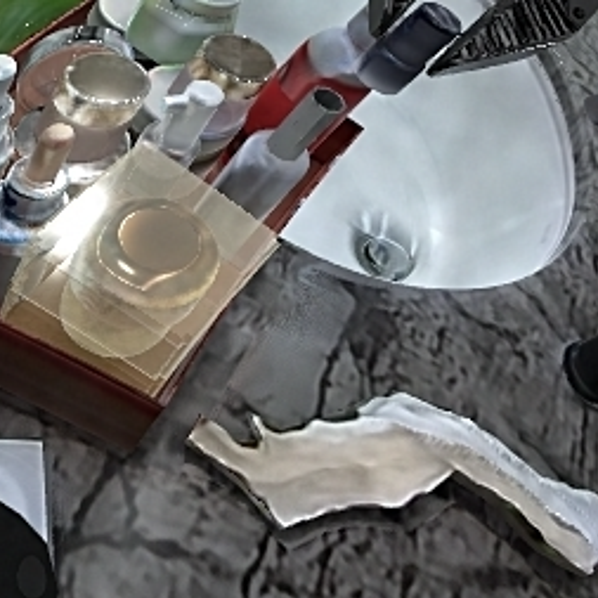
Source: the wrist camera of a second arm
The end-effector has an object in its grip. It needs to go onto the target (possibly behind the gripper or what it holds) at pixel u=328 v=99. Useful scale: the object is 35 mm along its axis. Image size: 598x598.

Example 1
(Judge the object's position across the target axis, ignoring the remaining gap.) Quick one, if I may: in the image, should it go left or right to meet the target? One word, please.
left
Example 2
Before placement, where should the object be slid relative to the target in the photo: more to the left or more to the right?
It should be slid more to the left.
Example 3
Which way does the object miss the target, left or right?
right
